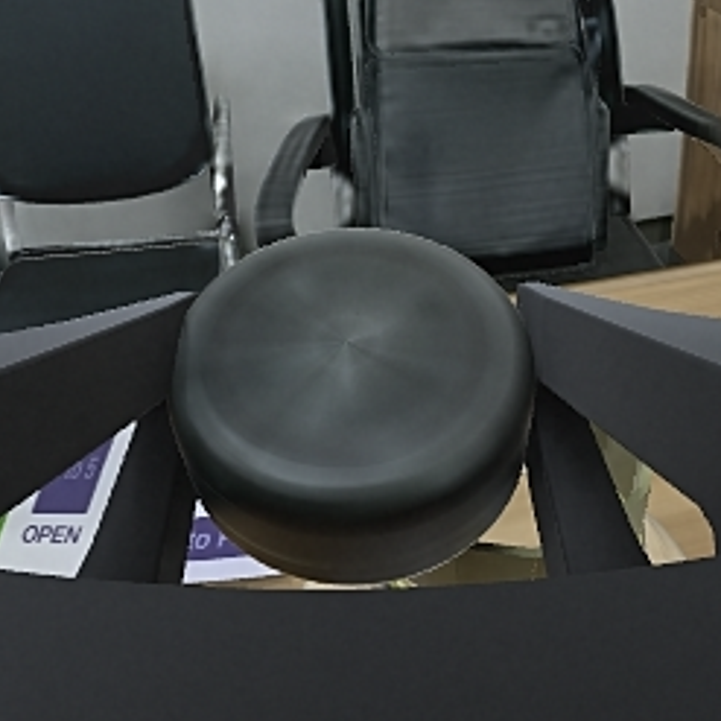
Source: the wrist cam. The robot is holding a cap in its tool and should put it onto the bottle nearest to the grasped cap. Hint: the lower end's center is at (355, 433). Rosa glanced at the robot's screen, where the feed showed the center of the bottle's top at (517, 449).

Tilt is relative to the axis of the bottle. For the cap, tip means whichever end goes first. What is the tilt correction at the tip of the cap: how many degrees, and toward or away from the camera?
13° toward the camera
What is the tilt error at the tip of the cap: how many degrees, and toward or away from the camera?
13° away from the camera
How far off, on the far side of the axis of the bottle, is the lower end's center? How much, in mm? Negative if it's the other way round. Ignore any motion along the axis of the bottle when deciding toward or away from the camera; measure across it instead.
-2.5
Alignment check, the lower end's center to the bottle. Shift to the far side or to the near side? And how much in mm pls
Far side, 2.5 mm
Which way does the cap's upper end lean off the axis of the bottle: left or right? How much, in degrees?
Right, 2°
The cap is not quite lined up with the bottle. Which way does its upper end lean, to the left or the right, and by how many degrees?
To the right, 2°
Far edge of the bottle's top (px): (506, 363)
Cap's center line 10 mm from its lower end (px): (351, 386)
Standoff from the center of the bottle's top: 6.3 mm
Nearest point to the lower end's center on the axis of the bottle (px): (519, 414)
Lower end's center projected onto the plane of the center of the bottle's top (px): (359, 468)
